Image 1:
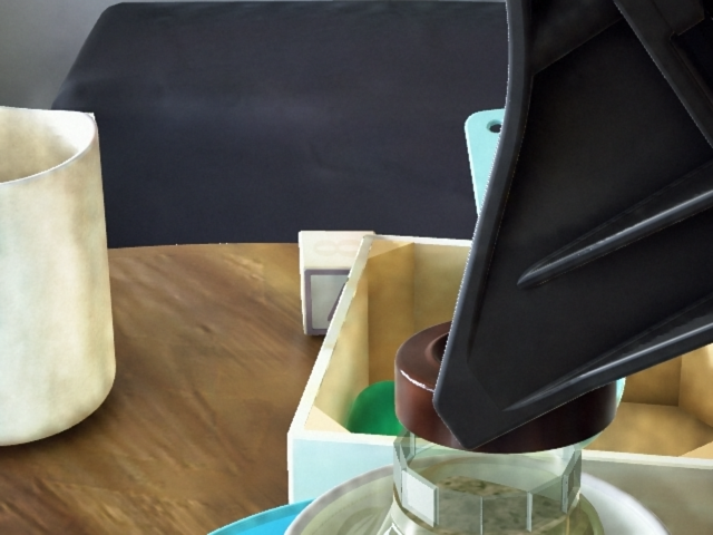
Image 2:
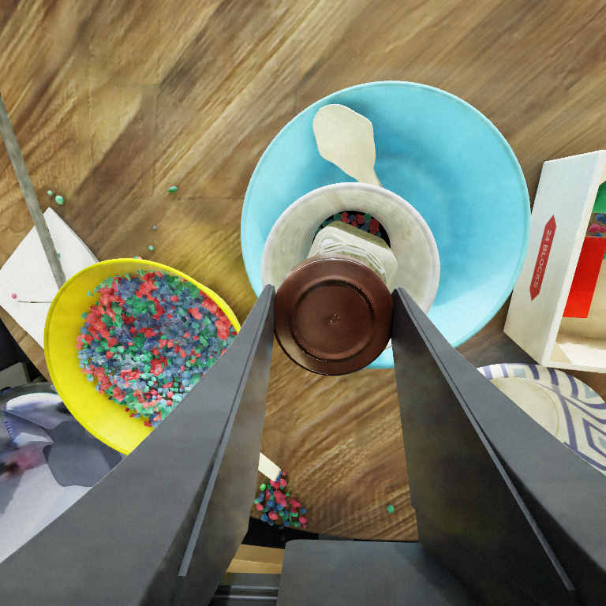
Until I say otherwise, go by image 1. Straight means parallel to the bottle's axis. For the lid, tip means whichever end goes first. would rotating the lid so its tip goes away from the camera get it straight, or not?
yes
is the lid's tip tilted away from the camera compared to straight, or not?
no
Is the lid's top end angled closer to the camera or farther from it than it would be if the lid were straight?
It's angled farther from the camera.
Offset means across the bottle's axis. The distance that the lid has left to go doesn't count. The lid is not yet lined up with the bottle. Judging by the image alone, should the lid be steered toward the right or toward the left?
Toward the left
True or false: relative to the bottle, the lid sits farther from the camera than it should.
False
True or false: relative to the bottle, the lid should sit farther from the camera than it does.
True
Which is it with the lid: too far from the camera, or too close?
Too close to the camera, 3.7 mm.
